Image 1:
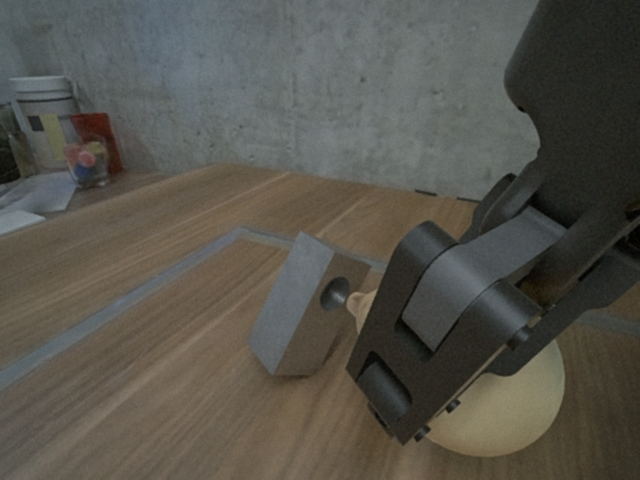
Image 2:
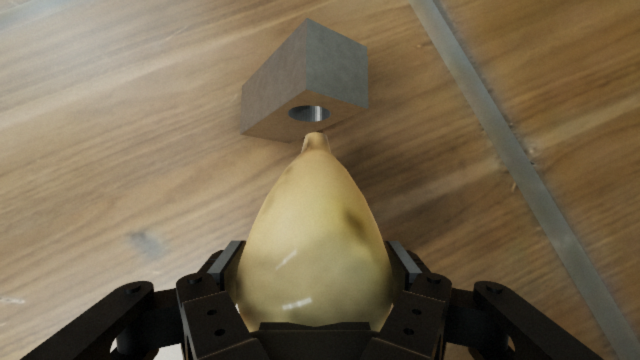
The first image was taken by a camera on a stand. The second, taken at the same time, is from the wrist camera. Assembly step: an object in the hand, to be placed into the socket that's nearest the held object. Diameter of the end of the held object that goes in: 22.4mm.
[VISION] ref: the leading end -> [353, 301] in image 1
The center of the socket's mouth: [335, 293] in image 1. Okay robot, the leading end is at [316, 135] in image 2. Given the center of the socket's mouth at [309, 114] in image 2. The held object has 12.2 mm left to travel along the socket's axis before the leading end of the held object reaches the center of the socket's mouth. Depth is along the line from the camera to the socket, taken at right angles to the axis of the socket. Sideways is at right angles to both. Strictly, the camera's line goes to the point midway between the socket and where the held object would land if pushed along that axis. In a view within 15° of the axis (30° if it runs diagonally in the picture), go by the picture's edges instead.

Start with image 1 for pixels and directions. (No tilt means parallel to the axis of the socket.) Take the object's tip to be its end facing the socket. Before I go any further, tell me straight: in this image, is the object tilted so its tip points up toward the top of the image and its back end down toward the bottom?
No
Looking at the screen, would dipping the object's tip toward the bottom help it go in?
No
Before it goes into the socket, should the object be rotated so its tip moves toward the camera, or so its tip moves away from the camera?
It should be rotated so its tip moves toward the camera.
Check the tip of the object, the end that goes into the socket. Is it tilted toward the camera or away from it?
Away from it
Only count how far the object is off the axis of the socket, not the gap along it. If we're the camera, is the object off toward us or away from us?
away from us
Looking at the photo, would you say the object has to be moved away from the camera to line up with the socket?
No
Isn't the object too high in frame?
Yes
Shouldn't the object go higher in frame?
No
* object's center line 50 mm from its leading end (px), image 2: [315, 229]
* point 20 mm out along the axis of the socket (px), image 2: [308, 149]
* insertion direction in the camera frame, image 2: [0.01, -0.99, 0.15]
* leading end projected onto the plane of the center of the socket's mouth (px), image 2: [316, 114]
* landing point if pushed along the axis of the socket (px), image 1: [340, 291]
